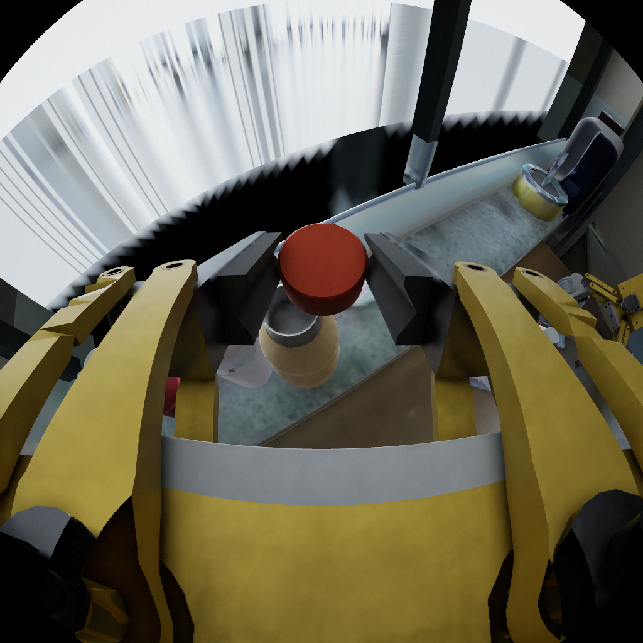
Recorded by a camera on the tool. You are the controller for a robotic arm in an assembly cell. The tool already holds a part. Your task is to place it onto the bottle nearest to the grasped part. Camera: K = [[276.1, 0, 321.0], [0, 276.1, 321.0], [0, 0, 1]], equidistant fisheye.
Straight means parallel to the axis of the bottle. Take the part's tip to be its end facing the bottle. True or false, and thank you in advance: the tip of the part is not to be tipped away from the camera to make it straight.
True
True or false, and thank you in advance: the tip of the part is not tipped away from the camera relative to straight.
False
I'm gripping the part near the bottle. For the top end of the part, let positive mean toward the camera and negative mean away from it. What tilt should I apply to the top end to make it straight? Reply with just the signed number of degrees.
-5.3
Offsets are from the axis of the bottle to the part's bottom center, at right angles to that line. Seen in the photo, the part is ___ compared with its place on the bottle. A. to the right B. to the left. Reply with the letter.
A
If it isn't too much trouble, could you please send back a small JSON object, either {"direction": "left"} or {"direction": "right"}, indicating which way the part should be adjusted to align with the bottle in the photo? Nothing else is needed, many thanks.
{"direction": "left"}
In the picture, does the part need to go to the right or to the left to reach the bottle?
It needs to go to the left.
